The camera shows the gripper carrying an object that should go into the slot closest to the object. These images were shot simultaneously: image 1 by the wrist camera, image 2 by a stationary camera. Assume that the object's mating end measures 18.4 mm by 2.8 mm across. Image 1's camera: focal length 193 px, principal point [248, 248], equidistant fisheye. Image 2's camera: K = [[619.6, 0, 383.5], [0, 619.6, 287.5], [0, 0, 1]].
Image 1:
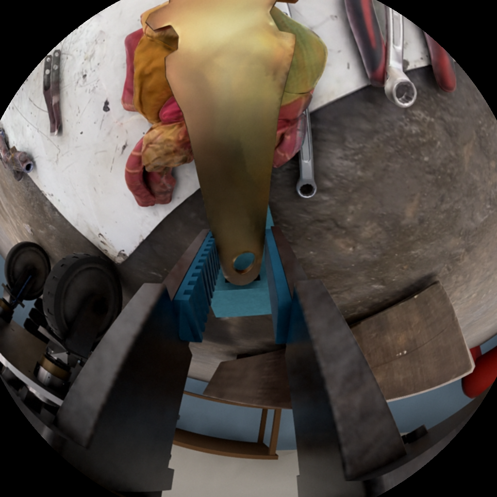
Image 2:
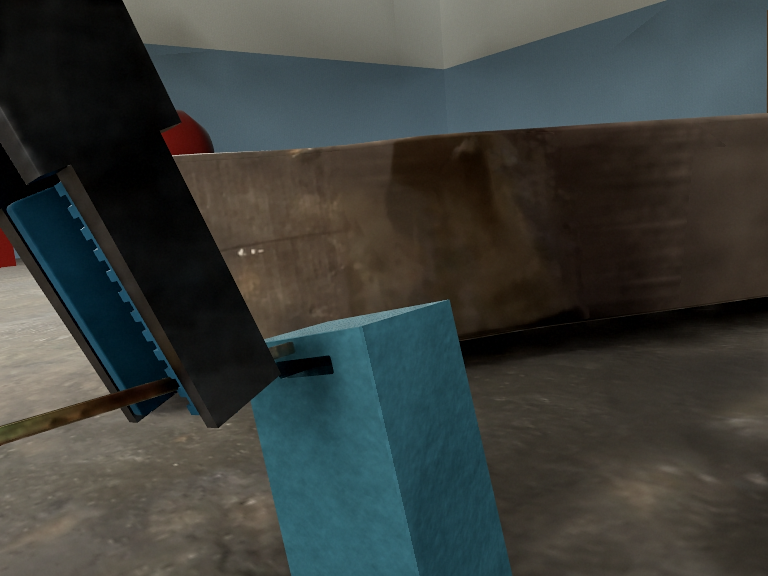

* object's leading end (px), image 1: [242, 283]
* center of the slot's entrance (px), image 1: [242, 278]
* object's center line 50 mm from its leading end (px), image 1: [234, 201]
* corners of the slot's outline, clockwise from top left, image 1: [225, 276], [259, 274], [260, 280], [225, 282]
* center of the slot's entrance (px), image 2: [303, 367]
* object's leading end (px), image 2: [289, 348]
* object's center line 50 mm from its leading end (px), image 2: [67, 415]
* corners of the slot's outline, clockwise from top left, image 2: [275, 362], [330, 355], [334, 373], [279, 379]
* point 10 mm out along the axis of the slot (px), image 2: [270, 379]
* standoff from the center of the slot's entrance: 3 mm
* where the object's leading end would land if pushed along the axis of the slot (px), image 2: [298, 345]
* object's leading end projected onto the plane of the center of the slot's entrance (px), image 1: [243, 286]

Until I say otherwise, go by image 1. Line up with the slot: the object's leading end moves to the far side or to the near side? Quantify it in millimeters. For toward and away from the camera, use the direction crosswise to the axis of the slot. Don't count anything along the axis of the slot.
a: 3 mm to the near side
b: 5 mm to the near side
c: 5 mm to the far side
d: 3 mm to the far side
c

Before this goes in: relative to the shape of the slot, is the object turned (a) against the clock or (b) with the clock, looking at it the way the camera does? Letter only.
a

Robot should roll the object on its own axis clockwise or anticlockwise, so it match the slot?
clockwise

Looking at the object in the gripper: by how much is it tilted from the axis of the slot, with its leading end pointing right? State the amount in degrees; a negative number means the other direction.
-1

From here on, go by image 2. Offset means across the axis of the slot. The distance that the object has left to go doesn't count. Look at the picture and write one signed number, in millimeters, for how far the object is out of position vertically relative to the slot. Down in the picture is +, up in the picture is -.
-5 mm

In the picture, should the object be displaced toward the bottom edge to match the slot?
Yes
